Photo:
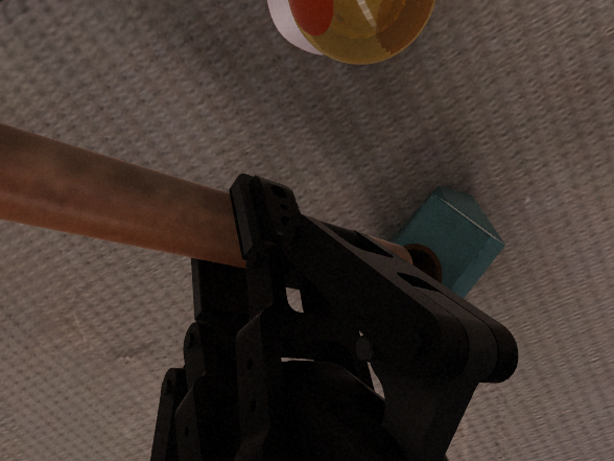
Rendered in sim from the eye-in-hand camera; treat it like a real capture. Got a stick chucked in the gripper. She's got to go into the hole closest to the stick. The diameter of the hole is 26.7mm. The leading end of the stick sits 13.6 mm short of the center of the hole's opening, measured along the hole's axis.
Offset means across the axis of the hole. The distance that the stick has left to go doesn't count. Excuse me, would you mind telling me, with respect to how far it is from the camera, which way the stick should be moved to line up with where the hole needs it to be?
Nearer the camera
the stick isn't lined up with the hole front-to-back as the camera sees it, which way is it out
back, away from the camera
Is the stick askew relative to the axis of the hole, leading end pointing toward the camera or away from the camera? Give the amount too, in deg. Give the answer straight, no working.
12° toward
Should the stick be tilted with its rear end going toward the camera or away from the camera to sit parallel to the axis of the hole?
toward
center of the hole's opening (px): x=412, y=274
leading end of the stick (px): x=393, y=270
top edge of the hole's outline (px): x=418, y=249
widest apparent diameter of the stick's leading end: 53 px
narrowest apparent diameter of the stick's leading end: 38 px
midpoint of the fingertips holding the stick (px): x=239, y=225
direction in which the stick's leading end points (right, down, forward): [0.77, 0.30, 0.56]
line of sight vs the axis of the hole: 29°
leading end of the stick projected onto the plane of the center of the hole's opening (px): x=406, y=274
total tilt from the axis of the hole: 12°
